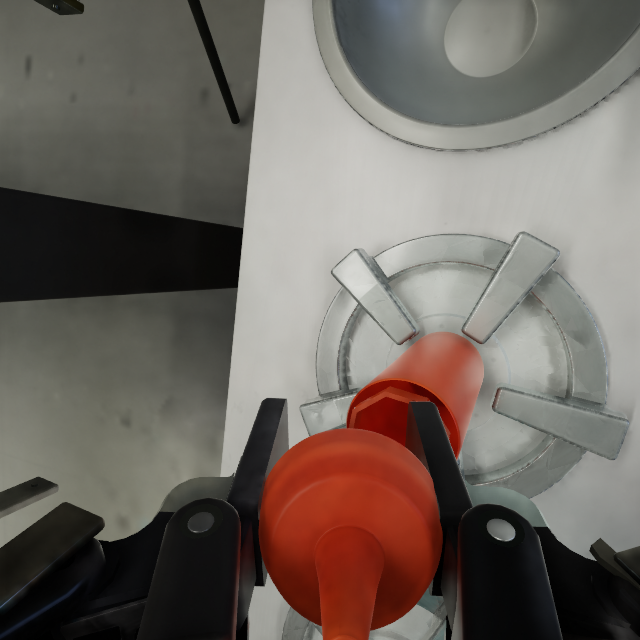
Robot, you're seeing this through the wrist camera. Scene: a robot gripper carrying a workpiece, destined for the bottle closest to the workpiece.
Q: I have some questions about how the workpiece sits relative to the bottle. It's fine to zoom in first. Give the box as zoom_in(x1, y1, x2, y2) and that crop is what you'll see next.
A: zoom_in(110, 290, 460, 640)
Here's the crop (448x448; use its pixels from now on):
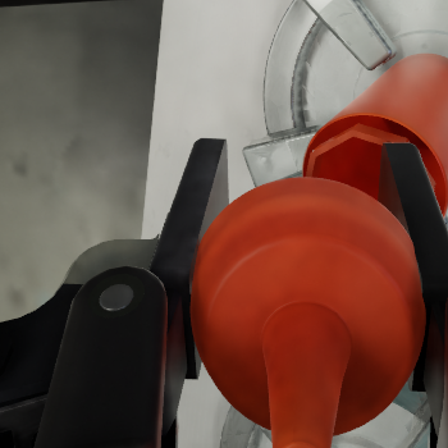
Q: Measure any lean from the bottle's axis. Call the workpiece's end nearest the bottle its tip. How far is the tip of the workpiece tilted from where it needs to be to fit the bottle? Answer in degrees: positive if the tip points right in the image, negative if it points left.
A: -20°
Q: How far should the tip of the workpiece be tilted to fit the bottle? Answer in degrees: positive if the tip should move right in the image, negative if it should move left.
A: +20°
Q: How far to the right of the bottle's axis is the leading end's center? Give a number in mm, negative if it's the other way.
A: +0.5
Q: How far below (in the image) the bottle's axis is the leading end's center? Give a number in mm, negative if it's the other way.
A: +0.2
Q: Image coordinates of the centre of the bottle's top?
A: (363, 195)
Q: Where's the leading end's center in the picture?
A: (306, 288)
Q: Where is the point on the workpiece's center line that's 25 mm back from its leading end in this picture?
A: (311, 406)
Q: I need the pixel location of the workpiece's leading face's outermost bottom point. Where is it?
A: (305, 400)
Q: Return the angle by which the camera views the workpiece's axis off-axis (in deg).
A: 27°
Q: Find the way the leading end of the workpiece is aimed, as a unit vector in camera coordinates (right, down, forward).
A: [0.05, -0.06, 1.00]
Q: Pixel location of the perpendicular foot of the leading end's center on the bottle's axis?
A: (303, 287)
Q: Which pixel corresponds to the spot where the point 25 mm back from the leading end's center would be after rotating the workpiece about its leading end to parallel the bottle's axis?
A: (234, 401)
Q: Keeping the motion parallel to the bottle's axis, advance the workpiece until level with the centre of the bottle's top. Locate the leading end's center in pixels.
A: (365, 196)
